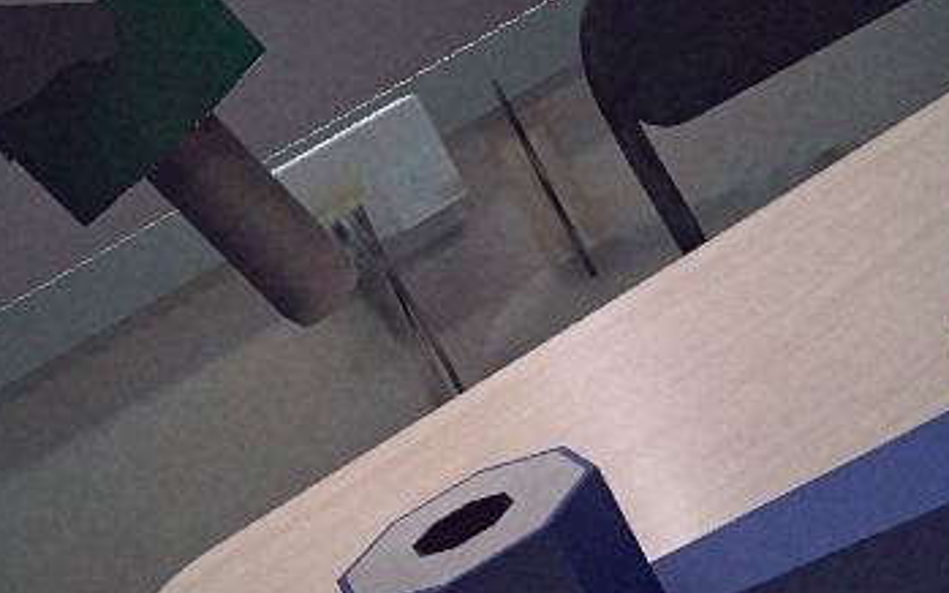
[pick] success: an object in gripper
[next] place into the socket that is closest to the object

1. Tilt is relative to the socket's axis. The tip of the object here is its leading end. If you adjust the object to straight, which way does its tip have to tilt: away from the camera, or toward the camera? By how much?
Toward the camera, 4 degrees
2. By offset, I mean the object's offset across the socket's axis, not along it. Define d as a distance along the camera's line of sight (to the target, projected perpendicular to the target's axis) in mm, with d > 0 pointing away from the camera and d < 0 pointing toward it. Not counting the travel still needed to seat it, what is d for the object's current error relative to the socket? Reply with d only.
3.4
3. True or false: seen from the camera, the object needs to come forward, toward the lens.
True
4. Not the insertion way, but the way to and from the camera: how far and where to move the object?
3.4 mm closer to the camera
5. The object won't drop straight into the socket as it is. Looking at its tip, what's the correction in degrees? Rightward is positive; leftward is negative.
-15°
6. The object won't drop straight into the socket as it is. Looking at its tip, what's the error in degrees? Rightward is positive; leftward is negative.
+15°
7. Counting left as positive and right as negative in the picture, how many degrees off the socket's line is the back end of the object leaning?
15°
